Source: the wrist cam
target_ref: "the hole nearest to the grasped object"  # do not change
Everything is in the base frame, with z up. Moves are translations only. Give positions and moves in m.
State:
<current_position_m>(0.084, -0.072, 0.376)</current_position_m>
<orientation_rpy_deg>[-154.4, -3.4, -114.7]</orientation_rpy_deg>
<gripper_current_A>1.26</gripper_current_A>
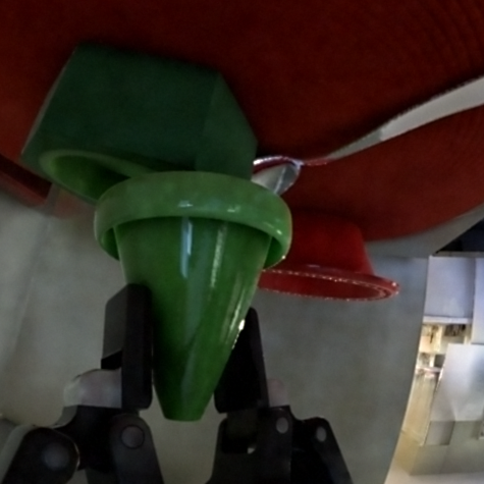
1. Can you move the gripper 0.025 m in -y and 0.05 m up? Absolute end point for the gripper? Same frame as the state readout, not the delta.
(0.084, -0.097, 0.426)
